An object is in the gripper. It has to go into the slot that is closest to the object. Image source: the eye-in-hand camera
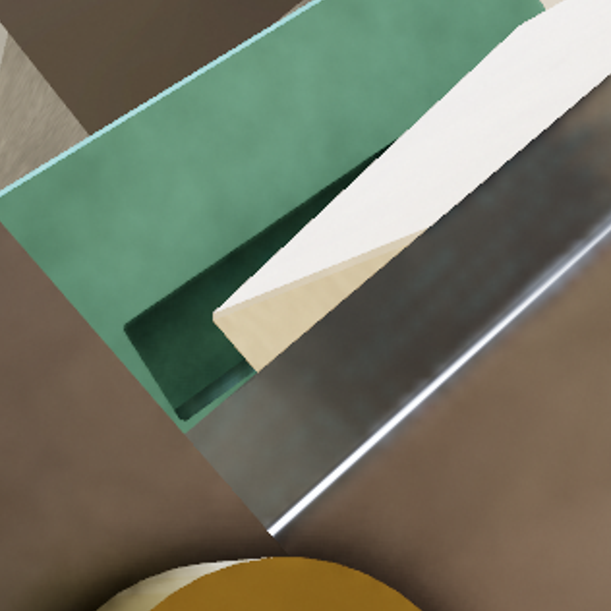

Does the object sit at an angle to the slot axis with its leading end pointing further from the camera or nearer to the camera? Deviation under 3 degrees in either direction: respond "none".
further
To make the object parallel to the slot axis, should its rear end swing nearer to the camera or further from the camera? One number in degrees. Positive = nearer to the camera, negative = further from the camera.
-7
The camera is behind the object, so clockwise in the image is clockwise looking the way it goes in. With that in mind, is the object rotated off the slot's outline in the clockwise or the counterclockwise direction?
It's rotated off in the counterclockwise direction.
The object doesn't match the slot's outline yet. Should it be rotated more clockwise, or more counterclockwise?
It should be rotated more clockwise.
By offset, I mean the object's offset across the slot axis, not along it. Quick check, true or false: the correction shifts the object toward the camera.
False
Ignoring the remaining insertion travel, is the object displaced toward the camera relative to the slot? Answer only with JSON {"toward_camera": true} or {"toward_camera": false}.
{"toward_camera": true}
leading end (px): [408, 208]
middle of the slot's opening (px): [309, 264]
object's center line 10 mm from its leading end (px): [445, 192]
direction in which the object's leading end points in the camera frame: [-0.34, 0.18, 0.92]
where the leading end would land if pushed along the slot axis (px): [280, 263]
